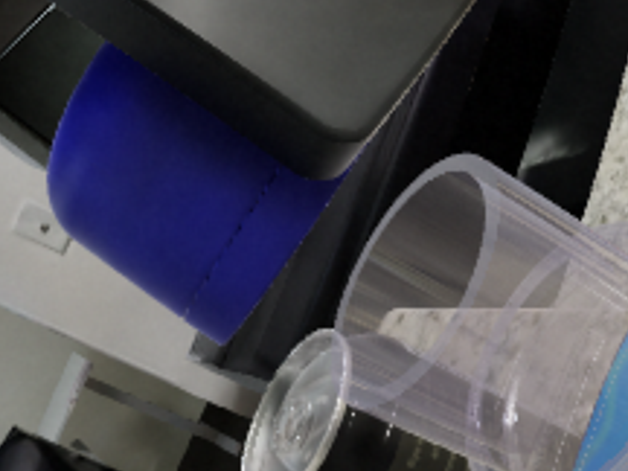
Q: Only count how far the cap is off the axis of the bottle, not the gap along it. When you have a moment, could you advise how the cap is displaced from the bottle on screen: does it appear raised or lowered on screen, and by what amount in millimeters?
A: Raised, 2.4 mm
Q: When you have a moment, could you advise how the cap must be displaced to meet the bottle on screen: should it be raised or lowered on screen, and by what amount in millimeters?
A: Lowered, 2.4 mm
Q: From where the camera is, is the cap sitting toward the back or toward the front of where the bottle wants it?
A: back
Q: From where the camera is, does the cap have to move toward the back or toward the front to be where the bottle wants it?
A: front
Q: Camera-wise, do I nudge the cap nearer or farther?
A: nearer
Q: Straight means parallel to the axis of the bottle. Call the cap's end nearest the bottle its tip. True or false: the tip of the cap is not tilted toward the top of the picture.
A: True
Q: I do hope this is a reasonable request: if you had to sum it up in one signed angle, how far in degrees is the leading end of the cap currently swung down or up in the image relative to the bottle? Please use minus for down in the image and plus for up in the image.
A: -6°
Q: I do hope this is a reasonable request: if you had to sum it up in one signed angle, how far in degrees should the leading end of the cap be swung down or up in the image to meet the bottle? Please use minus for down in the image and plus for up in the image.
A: +6°
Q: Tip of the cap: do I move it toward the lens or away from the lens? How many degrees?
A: Away from the lens, 15°
